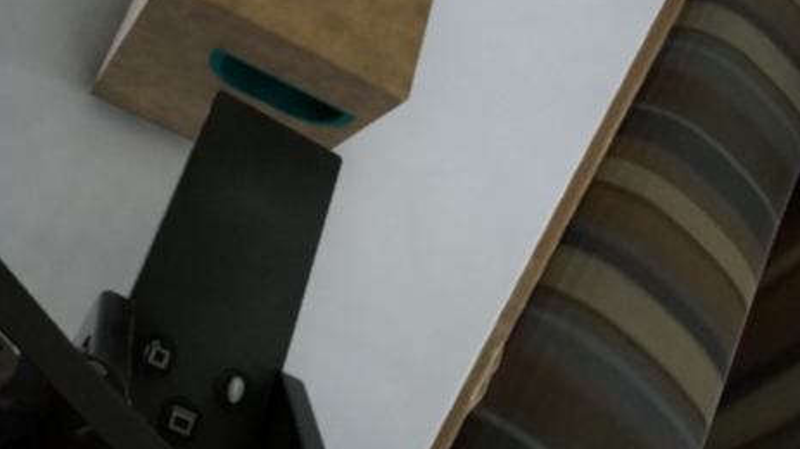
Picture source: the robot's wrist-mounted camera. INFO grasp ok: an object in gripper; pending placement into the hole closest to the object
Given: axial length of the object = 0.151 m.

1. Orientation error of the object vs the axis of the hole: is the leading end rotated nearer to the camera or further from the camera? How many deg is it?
further, 9°
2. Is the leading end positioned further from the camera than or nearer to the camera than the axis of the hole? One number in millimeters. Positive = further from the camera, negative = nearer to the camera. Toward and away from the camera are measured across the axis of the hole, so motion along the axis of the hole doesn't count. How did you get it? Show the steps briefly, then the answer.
Leading end at (271, 134), hole at (276, 93)
Gap along the axis ≈ 18.0 mm
Pushed straight in, it lands at (290, 78)
Its miss has a component of 19.3 px nearer to the camera
Scale that way ≈ 1.75 px/mm
Offset = 19.3 / 1.75 = 11.0 mm
=> -11.0
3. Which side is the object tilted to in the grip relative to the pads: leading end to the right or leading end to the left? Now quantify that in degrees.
right, 1°
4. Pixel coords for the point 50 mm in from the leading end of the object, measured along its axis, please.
(211, 301)
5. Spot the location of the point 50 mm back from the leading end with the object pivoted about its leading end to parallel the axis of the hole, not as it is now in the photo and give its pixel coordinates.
(211, 314)
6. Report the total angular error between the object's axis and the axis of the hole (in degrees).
10°
